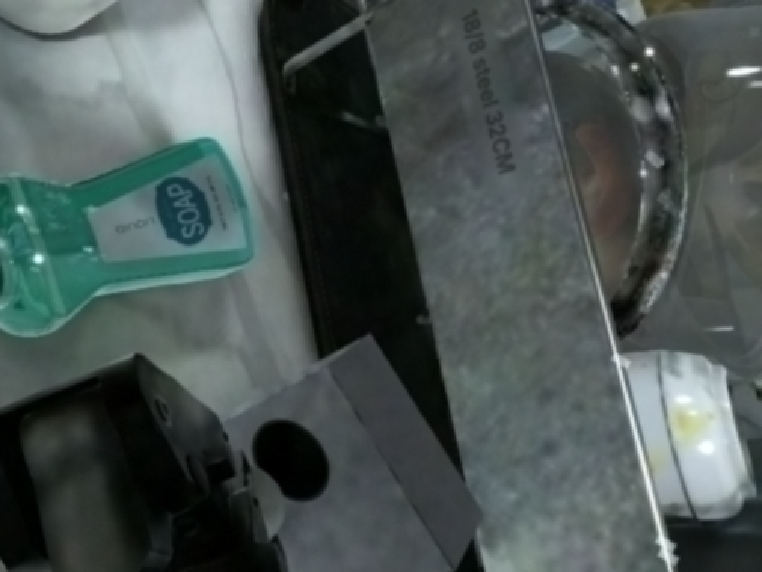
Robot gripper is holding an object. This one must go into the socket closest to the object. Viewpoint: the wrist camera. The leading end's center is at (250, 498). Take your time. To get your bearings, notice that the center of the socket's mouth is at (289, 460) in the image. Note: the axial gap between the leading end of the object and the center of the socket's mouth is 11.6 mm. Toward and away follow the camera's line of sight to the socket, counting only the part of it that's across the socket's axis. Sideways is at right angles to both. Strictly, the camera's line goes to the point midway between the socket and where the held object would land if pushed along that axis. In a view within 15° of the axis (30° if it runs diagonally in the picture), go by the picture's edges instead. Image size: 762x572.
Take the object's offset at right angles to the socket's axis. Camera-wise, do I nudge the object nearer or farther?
nearer

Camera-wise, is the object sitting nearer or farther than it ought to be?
farther

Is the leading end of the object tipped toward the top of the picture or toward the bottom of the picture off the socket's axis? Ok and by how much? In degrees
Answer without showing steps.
6 degrees up

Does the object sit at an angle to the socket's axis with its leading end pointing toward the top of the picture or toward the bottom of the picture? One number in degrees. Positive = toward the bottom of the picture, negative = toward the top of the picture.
-6
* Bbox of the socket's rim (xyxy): [255, 422, 326, 498]
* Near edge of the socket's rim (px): (312, 439)
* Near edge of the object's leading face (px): (272, 478)
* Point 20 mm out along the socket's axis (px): (253, 493)
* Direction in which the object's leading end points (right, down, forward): [0.46, -0.29, 0.84]
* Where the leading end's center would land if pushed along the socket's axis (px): (271, 479)
